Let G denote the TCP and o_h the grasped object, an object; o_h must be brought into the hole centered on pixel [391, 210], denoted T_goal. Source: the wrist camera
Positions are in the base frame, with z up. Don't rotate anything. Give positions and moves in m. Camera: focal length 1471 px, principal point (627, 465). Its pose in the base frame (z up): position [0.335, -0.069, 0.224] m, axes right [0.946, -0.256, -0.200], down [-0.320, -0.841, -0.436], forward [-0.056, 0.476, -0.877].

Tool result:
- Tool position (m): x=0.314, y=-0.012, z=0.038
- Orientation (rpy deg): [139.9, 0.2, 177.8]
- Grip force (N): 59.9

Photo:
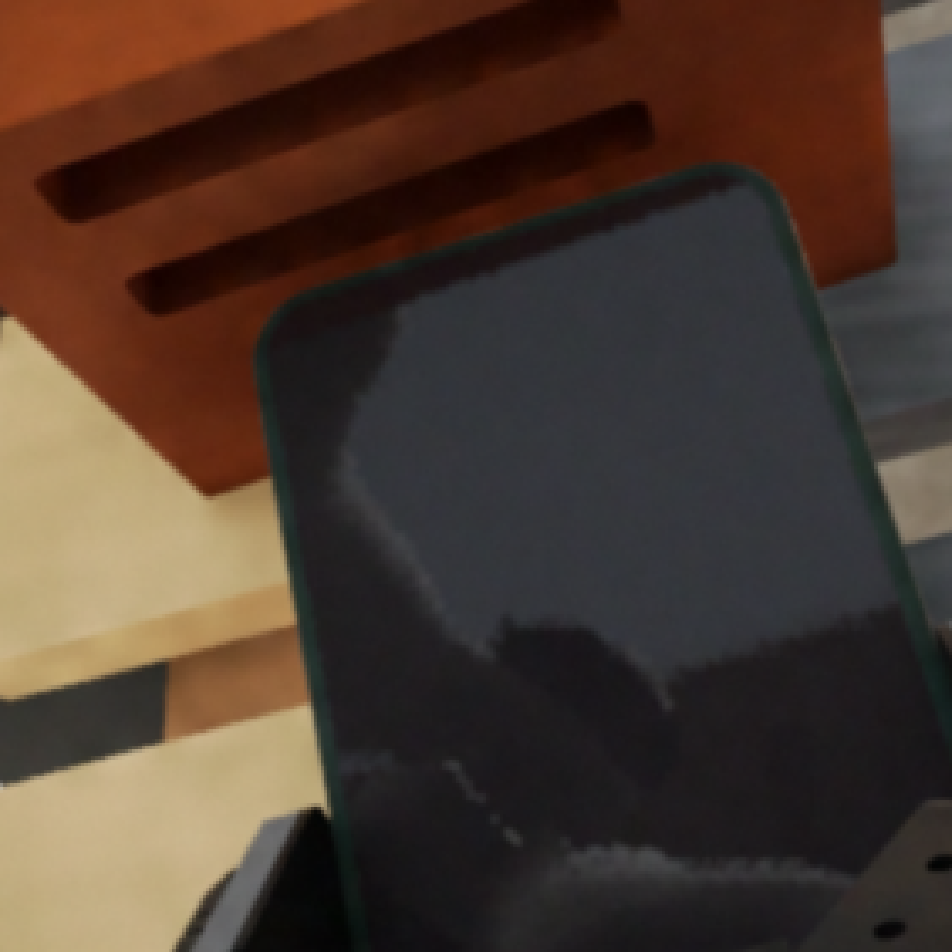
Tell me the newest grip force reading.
59.9 N
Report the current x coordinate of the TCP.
0.314
